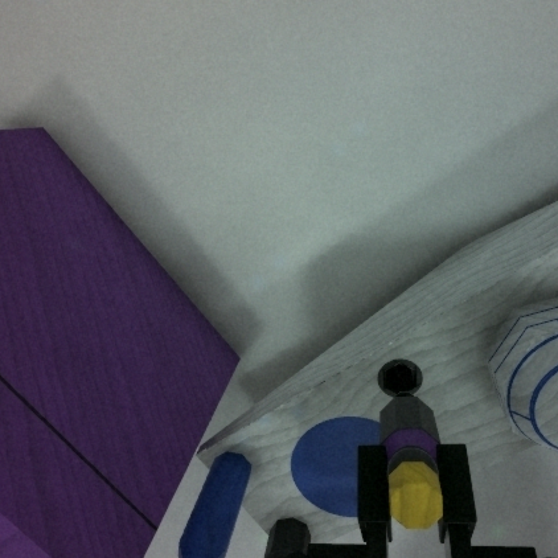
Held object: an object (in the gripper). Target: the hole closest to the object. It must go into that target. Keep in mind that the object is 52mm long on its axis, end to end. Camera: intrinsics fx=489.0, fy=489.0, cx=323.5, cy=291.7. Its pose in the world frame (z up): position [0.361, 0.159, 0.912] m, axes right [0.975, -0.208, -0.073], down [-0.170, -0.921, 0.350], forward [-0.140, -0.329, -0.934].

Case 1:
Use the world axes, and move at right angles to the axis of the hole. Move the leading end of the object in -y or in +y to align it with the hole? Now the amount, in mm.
+y, 2.2 mm

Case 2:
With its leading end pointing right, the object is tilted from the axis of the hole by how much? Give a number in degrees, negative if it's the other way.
1

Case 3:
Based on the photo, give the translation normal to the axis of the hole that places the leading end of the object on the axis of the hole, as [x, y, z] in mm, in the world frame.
[-0.3, 2.2, 0.0]

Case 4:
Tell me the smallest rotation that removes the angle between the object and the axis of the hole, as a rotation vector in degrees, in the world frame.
[10, 0, 0]

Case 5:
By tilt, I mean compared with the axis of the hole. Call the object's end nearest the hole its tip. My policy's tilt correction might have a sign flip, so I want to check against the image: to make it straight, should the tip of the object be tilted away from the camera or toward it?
The tip should be tilted toward the camera.

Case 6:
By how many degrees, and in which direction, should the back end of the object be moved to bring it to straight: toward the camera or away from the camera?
10°, away from the camera

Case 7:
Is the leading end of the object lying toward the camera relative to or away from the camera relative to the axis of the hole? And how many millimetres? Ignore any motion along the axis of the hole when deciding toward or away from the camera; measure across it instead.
away, 2.2 mm

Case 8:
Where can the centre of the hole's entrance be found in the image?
(400, 378)

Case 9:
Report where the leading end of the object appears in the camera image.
(404, 400)

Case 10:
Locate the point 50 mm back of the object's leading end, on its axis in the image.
(415, 501)

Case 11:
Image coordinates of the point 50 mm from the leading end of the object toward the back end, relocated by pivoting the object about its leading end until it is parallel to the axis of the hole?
(424, 539)

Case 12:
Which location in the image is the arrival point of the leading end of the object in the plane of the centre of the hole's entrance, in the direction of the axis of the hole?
(402, 384)
